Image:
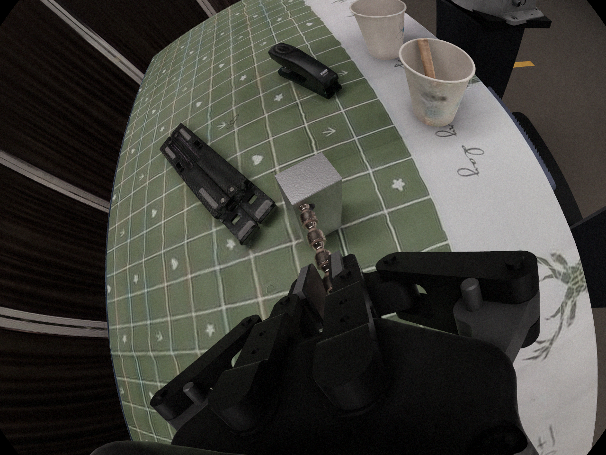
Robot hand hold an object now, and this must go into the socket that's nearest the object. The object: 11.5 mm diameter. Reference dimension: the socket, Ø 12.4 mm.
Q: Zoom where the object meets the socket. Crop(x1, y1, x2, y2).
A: crop(270, 180, 370, 280)
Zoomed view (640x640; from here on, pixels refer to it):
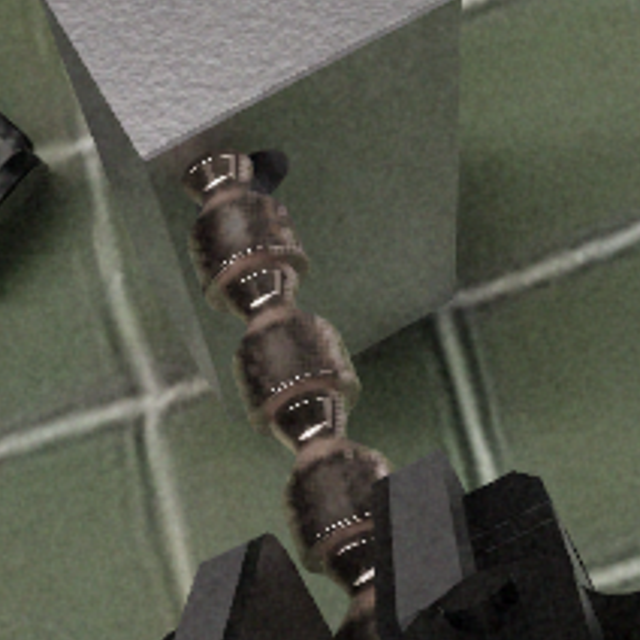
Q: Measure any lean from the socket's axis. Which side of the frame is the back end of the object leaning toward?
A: Left
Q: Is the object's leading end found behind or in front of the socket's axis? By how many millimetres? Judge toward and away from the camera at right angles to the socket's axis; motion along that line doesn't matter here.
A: 9.2 mm in front
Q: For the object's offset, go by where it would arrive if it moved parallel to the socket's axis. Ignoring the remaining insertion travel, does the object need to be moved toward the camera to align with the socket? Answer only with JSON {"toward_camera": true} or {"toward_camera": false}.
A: {"toward_camera": false}
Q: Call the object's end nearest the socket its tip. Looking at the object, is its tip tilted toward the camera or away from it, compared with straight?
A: away
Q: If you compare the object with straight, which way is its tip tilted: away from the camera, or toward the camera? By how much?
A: Away from the camera, 10 degrees
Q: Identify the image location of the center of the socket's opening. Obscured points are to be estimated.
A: (242, 185)
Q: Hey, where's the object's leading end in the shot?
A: (215, 170)
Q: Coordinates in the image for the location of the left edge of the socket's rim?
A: (196, 214)
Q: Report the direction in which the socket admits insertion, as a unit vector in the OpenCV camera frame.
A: [-0.47, -0.78, 0.41]
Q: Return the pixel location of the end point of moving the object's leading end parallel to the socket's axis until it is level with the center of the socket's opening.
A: (209, 161)
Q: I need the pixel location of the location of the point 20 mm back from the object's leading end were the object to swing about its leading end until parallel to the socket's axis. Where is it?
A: (305, 314)
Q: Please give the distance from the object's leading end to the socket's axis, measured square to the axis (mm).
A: 9.4
